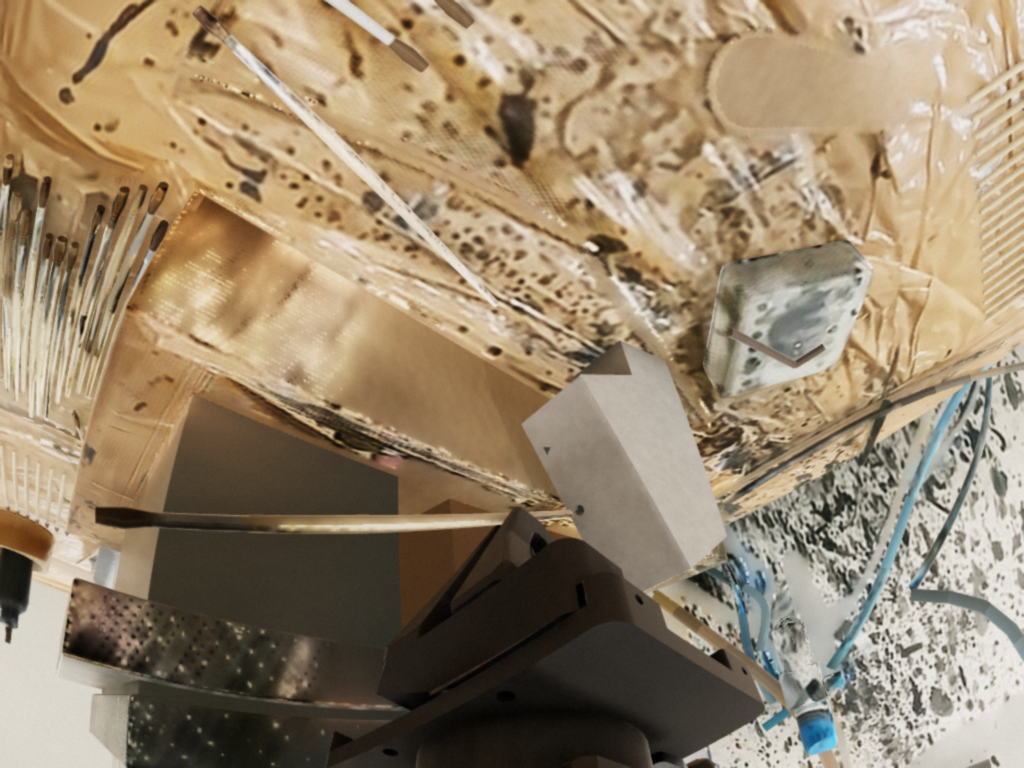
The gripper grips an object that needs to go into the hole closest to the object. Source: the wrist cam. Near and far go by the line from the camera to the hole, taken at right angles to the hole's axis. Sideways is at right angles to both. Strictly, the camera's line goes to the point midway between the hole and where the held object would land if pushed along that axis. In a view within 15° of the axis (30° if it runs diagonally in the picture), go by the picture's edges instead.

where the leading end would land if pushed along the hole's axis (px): [580, 510]

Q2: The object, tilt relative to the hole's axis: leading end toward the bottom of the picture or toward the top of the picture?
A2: down

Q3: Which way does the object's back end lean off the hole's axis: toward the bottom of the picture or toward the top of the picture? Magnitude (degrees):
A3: 10 degrees up
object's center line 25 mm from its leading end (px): [532, 516]

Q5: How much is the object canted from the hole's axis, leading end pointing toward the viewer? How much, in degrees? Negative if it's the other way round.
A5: 2

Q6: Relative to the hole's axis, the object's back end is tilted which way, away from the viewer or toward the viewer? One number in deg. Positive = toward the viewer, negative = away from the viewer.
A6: -2
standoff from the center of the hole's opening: 7.3 mm
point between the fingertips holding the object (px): [520, 523]
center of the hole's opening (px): [579, 510]
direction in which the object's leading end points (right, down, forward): [0.71, 0.13, 0.69]
